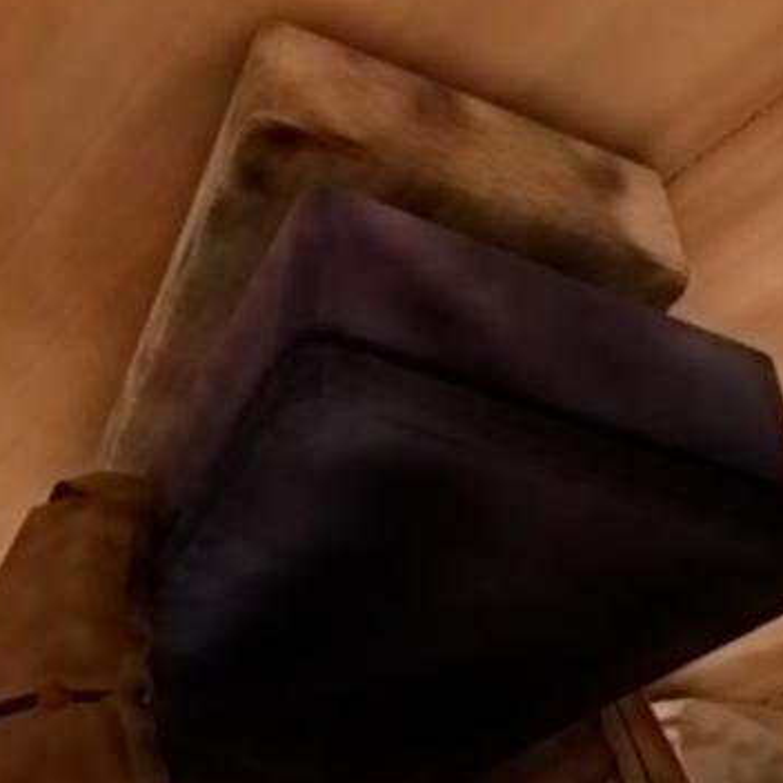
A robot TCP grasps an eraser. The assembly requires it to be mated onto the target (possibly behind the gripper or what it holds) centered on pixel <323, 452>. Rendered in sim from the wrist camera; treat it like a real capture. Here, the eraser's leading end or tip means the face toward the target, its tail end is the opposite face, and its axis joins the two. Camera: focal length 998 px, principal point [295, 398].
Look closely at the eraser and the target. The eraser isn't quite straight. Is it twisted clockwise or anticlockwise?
clockwise
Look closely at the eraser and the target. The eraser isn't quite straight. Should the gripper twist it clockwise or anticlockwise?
anticlockwise
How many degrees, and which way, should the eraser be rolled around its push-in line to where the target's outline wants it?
2° counterclockwise.
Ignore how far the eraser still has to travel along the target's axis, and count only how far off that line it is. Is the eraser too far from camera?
Yes
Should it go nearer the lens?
Yes
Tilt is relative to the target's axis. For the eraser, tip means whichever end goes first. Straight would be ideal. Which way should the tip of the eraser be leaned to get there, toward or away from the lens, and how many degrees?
Away from the lens, 4°
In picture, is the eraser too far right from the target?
Yes
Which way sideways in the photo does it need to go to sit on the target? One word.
left
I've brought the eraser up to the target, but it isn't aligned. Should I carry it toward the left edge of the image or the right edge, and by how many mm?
The left edge, 0.7 mm
